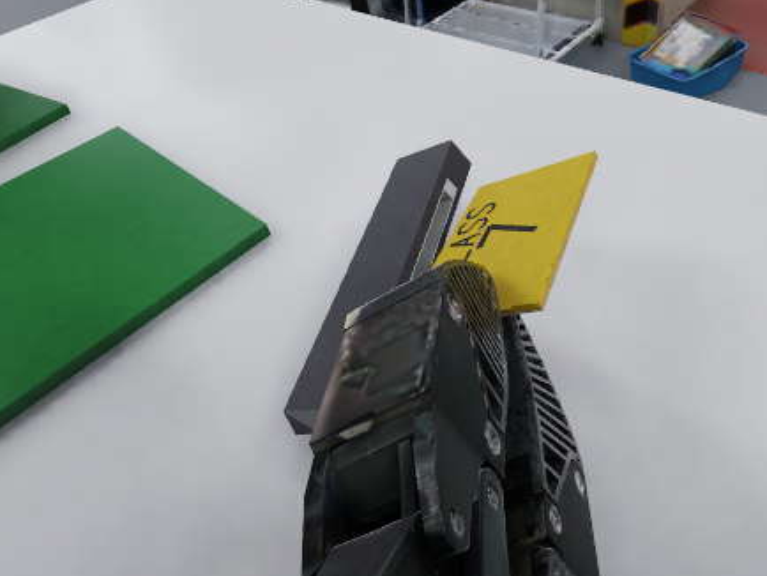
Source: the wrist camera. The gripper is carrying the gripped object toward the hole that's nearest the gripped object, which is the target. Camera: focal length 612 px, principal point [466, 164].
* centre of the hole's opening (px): [419, 275]
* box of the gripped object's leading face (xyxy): [396, 186, 483, 333]
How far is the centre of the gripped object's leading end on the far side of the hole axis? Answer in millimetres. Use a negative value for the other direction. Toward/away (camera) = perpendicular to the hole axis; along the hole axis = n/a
3.5
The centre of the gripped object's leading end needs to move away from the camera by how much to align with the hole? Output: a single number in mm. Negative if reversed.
-3.5
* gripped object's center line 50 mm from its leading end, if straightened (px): [573, 221]
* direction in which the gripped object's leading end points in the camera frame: [-0.78, 0.27, 0.57]
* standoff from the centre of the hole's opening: 10.6 mm
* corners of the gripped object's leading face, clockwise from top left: [479, 186], [483, 192], [401, 333], [396, 326]
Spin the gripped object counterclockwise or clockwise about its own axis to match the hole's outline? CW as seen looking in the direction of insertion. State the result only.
counterclockwise
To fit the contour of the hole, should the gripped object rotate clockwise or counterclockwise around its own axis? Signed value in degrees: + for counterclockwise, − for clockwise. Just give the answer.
13
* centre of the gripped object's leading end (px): [445, 250]
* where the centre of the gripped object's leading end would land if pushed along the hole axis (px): [422, 255]
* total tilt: 1°
